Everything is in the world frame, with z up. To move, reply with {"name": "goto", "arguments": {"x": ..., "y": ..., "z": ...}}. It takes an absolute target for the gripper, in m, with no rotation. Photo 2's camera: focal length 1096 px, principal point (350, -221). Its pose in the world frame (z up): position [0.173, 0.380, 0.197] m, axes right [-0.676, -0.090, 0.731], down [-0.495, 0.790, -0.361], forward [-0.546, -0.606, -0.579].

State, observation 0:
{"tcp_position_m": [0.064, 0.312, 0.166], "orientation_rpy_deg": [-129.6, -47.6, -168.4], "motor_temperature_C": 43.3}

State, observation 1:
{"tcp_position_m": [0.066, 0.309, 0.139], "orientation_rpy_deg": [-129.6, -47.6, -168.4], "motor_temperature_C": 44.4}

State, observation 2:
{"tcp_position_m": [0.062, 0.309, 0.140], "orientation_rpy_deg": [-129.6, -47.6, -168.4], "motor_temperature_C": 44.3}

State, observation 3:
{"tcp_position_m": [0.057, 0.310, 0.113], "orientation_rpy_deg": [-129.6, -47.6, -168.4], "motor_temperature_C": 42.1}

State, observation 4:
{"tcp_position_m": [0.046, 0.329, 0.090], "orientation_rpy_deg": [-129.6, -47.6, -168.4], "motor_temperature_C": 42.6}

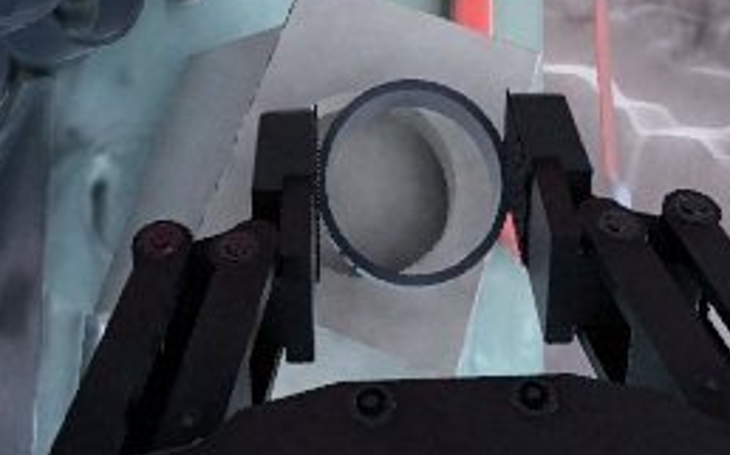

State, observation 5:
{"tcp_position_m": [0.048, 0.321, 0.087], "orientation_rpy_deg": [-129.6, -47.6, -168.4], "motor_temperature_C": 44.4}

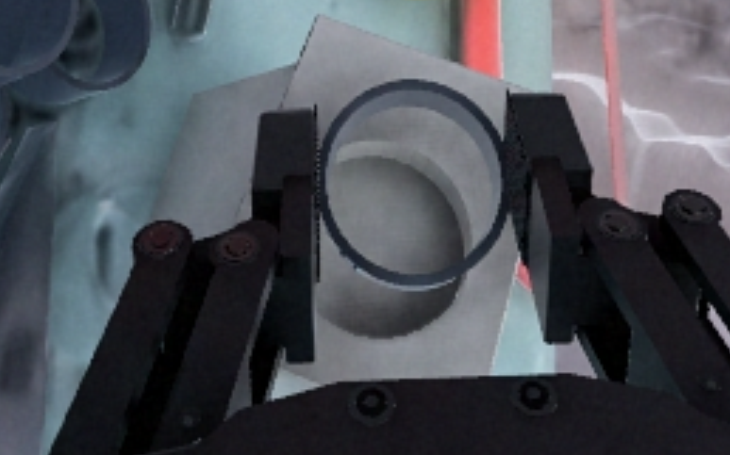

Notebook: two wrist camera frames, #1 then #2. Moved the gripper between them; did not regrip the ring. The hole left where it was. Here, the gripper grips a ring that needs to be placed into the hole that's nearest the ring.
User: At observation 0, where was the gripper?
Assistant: [0.064, 0.312, 0.166]
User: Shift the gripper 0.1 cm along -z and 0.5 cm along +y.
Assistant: {"name": "goto", "arguments": {"x": 0.048, "y": 0.326, "z": 0.086}}
